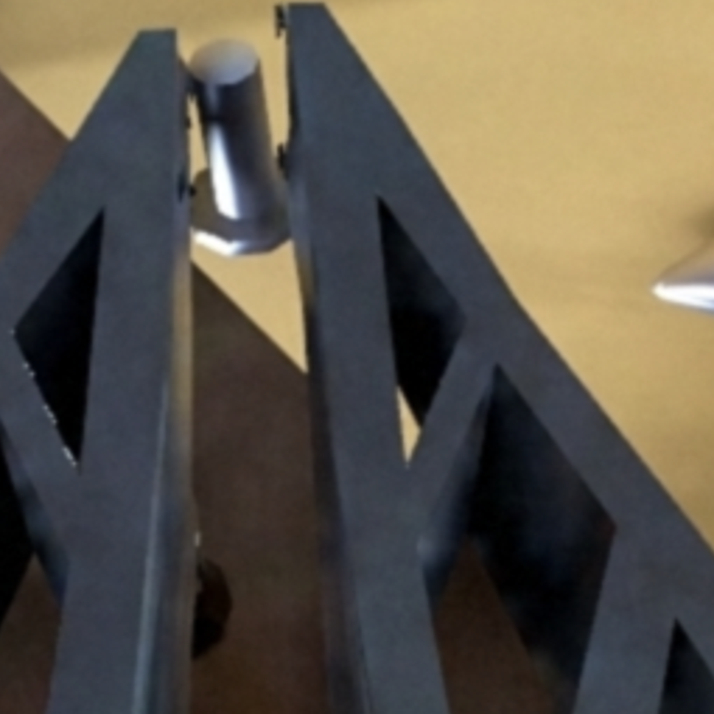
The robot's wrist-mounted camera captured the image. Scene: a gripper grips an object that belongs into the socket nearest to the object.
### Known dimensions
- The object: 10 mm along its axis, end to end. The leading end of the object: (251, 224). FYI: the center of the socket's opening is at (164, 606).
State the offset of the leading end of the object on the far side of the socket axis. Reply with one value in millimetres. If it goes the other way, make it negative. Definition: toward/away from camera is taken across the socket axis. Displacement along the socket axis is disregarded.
7
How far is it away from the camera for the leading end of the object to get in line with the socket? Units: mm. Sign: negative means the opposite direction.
-7
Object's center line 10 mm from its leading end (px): (222, 49)
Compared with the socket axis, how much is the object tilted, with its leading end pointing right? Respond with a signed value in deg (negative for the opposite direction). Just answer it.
0
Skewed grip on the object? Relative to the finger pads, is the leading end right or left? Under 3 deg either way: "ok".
Right
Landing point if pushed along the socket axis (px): (290, 440)
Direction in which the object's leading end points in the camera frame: [0.11, 0.72, 0.68]
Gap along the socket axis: 16 mm
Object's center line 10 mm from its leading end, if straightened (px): (219, 47)
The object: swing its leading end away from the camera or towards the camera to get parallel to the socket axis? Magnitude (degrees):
1 deg towards
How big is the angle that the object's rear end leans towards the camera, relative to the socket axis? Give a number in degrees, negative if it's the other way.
1
